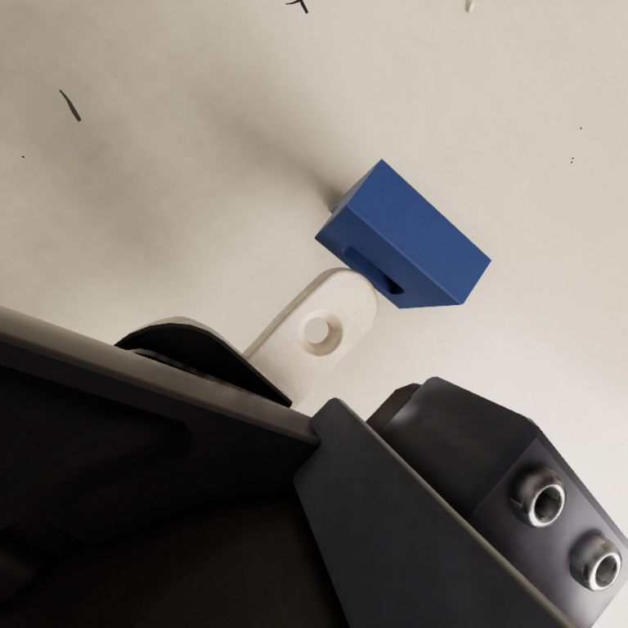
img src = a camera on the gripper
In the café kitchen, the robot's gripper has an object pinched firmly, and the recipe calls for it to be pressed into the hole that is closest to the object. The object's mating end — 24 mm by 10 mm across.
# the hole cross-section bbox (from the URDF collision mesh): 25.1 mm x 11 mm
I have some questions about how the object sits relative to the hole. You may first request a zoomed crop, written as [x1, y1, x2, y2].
[220, 230, 440, 450]
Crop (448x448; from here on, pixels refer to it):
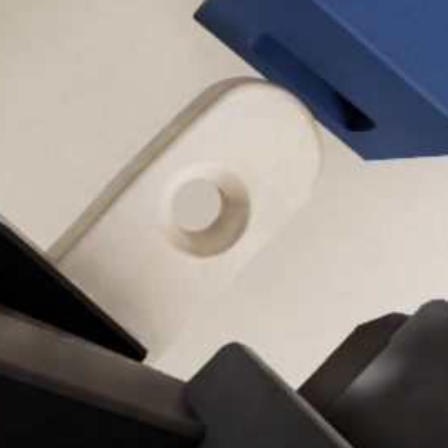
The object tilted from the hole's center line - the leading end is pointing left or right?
Right
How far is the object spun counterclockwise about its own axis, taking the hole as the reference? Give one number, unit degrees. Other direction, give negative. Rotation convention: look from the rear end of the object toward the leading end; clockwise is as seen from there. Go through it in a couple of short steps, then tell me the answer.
Across its leading end, its midline runs from [273, 74] to [320, 131]
Matched to the hole, that would run from [271, 75] to [322, 131]
So it's rolled about 8° clockwise
Answer: -8
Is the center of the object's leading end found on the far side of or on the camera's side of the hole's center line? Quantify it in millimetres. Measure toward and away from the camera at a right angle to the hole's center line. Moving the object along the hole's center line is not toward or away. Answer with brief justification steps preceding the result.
Leading end at [297, 103], hole at [310, 84]
Gap along the axis ≈ 4.7 mm
Pushed straight in, it lands at [313, 81]
Its miss has a component of 4.7 px towards the camera
Scale that way ≈ 2.17 px/mm
Offset = 4.7 / 2.17 = 2.2 mm
Answer: Camera's side, 2.2 mm
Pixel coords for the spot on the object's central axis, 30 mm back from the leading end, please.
[166, 235]
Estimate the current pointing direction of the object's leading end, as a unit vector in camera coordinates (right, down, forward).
[0.70, -0.70, 0.11]
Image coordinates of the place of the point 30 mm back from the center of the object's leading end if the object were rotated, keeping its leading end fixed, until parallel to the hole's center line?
[189, 254]
